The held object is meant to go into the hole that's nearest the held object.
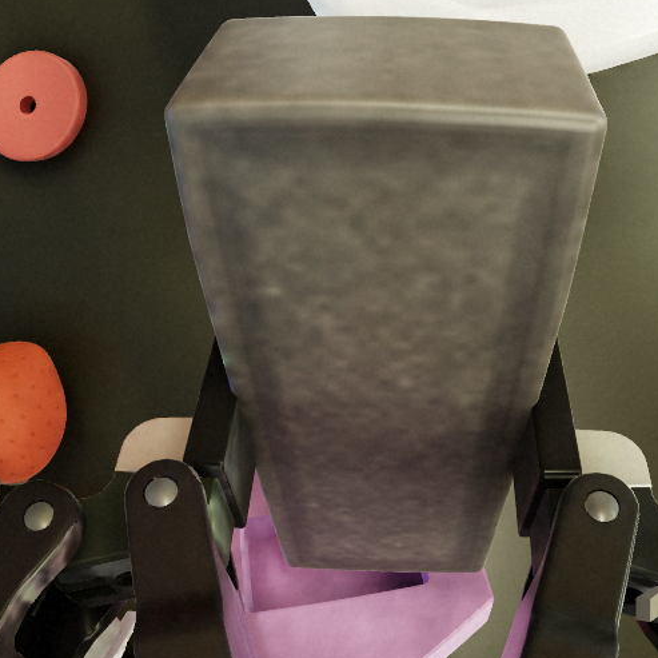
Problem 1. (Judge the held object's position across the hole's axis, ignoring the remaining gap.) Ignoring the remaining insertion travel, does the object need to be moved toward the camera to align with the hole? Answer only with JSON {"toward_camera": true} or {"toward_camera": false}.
{"toward_camera": false}
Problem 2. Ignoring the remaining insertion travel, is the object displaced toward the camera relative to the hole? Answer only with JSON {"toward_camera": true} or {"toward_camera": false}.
{"toward_camera": true}
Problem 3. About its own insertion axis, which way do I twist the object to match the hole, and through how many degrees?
Counterclockwise, through 13 degrees.
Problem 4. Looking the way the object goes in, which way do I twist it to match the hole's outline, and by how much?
Counterclockwise, 13°
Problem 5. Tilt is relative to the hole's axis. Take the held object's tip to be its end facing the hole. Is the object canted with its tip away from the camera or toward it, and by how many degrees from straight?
Tip away from the camera, 3°
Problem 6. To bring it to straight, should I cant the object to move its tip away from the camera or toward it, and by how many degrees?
Tip toward the camera, 3°
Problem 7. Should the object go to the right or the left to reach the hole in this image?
The left
